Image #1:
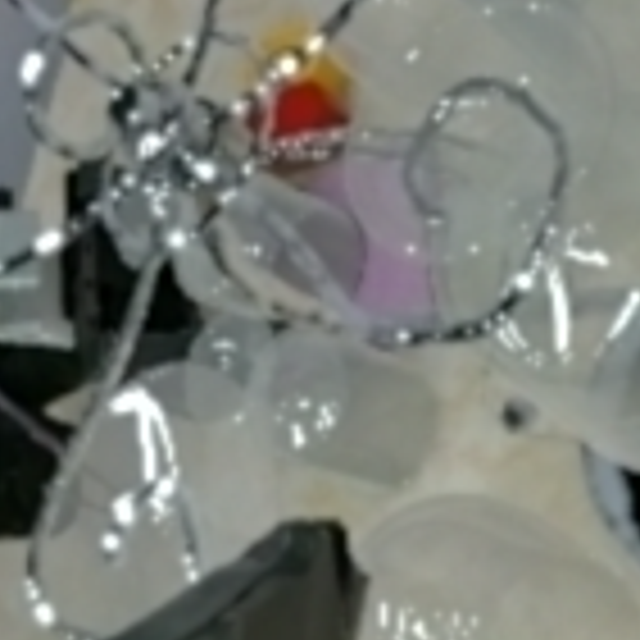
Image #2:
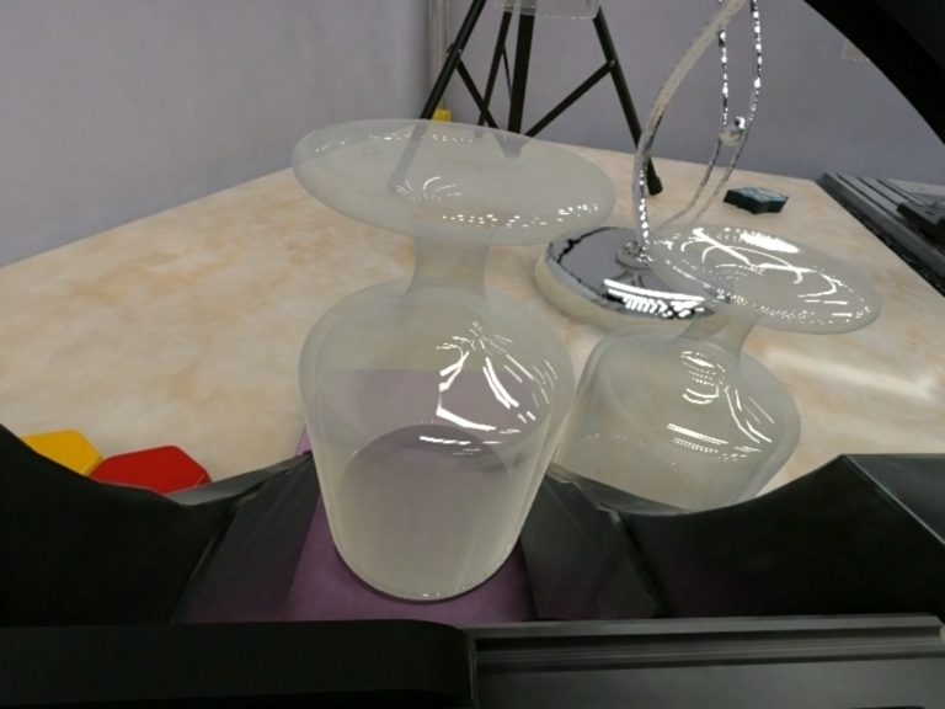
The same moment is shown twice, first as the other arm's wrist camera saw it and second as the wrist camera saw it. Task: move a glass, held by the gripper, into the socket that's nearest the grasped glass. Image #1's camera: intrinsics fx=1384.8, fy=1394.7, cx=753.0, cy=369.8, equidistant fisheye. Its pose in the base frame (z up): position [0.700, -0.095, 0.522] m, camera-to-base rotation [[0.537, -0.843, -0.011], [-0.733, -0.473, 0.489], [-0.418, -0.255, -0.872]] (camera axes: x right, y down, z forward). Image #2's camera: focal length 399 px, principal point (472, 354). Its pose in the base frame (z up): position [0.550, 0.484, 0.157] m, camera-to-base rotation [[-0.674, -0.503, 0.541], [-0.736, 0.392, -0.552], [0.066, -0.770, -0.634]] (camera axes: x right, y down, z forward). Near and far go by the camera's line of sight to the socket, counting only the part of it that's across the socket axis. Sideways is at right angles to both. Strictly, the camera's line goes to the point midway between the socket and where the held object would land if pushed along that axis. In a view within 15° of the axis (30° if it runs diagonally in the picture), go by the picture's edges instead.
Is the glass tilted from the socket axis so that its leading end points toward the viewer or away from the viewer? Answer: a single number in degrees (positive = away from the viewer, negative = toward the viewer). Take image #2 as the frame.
1
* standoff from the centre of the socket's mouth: 0.0020 m
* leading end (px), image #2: (428, 494)
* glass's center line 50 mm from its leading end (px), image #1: (246, 243)
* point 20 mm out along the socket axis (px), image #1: (290, 258)
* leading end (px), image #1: (313, 269)
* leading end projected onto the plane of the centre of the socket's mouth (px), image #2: (428, 497)
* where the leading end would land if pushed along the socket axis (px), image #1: (316, 270)
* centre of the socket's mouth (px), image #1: (315, 270)
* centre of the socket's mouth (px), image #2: (427, 498)
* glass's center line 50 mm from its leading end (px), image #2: (437, 400)
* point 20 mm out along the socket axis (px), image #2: (427, 465)
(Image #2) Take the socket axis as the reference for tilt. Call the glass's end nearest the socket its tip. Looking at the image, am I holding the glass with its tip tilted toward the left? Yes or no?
Yes
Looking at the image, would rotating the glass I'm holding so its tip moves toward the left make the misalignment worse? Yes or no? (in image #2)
Yes
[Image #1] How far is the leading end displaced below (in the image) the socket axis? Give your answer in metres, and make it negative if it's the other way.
0.0002
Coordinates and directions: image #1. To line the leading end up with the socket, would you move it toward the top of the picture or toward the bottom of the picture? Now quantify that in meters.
up, 0.0002 m
